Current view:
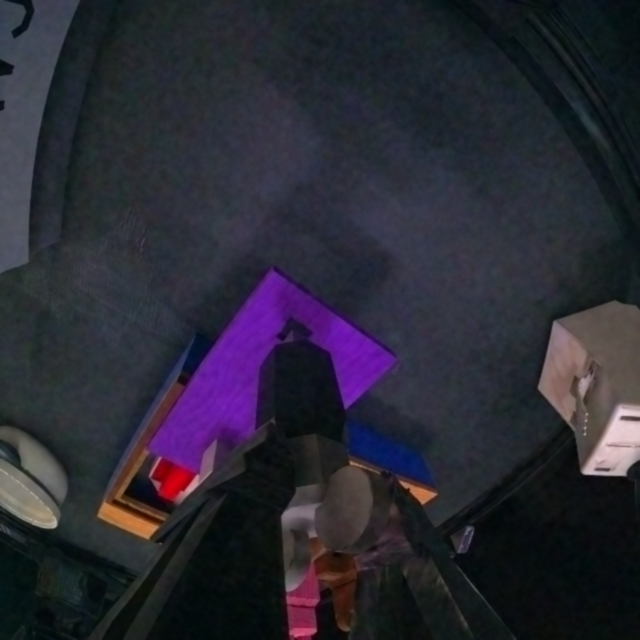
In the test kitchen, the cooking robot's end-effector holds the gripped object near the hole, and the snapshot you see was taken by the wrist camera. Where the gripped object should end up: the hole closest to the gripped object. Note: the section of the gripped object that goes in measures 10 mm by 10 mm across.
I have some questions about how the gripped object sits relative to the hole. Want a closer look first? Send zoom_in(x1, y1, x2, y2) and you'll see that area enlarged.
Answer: zoom_in(250, 290, 370, 410)
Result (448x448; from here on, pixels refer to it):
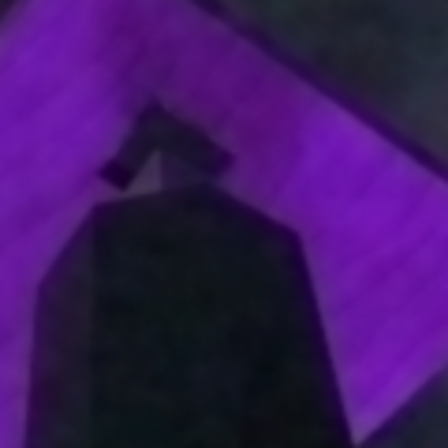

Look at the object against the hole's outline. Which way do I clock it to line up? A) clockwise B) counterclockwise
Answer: A

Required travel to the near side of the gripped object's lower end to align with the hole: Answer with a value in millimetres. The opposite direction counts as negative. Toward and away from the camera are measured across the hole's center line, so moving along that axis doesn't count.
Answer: 1.9

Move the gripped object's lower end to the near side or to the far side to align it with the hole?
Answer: near side

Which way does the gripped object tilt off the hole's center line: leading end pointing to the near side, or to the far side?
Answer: far side

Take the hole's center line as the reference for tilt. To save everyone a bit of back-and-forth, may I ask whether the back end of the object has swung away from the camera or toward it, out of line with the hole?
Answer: Toward

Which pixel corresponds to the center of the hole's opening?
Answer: (166, 166)

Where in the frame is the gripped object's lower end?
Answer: (168, 185)

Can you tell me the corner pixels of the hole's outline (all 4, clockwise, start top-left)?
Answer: (156, 103), (237, 156), (175, 225), (95, 175)

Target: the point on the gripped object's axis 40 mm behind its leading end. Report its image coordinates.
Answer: (187, 404)

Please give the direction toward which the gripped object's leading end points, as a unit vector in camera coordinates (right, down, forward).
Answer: [-0.11, -0.43, 0.90]

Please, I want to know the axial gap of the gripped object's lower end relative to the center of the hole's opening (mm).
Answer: 1.1 mm

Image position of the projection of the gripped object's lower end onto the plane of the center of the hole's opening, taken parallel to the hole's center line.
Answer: (168, 180)
